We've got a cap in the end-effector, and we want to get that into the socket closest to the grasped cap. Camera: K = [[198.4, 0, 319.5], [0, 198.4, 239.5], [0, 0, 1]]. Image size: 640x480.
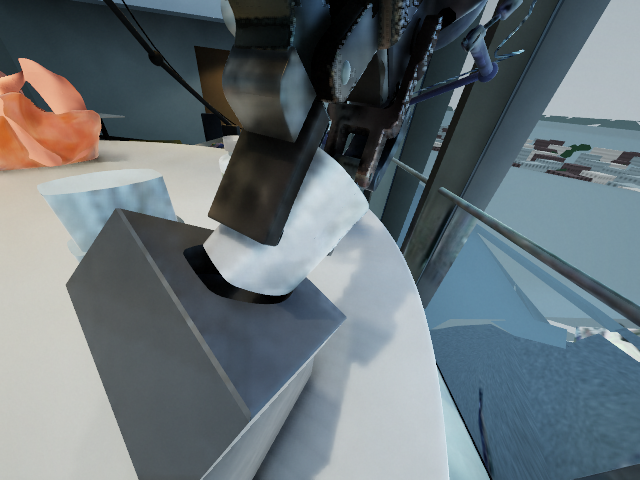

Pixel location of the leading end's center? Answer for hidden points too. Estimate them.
(259, 265)
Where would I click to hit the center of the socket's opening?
(251, 271)
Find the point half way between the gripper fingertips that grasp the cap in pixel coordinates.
(284, 246)
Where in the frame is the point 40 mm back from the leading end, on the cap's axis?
(329, 188)
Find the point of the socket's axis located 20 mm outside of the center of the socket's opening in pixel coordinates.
(282, 231)
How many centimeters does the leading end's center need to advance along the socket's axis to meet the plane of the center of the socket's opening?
0.30 cm
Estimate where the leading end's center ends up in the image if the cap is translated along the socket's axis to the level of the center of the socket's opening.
(255, 271)
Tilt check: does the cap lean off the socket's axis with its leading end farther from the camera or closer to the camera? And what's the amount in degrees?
farther, 2 degrees
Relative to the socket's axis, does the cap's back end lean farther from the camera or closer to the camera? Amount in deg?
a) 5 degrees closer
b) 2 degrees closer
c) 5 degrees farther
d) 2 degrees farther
b
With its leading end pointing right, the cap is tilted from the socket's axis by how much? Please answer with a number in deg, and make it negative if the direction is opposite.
-4
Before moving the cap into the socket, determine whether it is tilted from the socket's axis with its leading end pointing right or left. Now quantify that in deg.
left, 4 degrees
